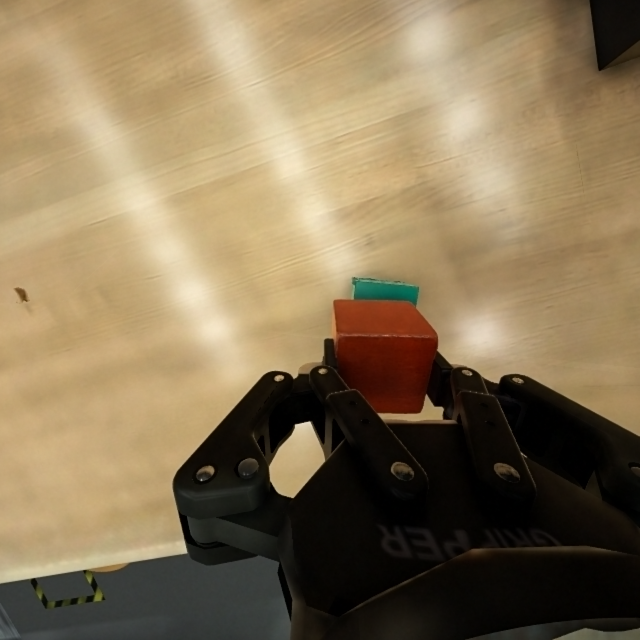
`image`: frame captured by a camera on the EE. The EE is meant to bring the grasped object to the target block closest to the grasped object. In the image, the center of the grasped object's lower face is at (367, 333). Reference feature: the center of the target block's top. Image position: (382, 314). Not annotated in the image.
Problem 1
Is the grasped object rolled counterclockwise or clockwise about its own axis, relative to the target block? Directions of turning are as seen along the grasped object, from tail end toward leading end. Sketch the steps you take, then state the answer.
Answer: Across its leading end, its midline runs from (331, 332) to (404, 334)
Matched to the target block, that would run from (331, 330) to (403, 336)
So it's rolled about 4° counterclockwise
=> counterclockwise
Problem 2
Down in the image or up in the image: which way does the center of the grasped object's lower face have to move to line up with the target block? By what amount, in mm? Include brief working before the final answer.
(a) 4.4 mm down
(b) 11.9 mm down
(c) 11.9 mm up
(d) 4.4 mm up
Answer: Leading end at (367, 333), target block at (382, 314)
Gap along the axis ≈ 8.1 mm
Pushed straight on, it lands at (366, 330)
Its miss has a component of 16.3 px down in the image
Scale that way ≈ 1.37 px/mm
Offset = 16.3 / 1.37 = 11.9 mm
=> c
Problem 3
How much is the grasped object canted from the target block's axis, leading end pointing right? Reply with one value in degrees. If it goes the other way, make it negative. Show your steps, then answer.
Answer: Leading end at (367, 333)
50 mm back along its center line: (383, 377)
If it were straight, that would be at (377, 355)
The difference has a component of 7.2 px right
At about 1.97 px/mm, that's 7.2 / 1.97 = 3.7 mm
Its tail end leans asin(3.7 / 50) = 4° that way, so its leading end points left
=> -4
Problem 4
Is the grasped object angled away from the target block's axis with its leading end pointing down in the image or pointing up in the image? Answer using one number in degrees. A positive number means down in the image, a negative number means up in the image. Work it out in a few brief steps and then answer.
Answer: Leading end at (367, 333)
50 mm back along its center line: (383, 377)
If it were straight, that would be at (377, 355)
The difference has a component of 23.1 px down in the image
At about 1.85 px/mm, that's 23.1 / 1.85 = 12.5 mm
Its tail end leans asin(12.5 / 50) = 14° that way, so its leading end points up in the image
=> -14
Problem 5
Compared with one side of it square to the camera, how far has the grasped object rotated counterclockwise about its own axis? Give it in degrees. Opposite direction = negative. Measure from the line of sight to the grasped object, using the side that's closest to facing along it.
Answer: -22
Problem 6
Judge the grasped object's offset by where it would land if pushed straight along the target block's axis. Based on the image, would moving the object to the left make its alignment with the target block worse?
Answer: Yes
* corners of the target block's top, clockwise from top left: (353, 280), (420, 286), (409, 348), (346, 341)
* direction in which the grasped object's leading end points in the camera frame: [0.00, -0.42, 0.91]
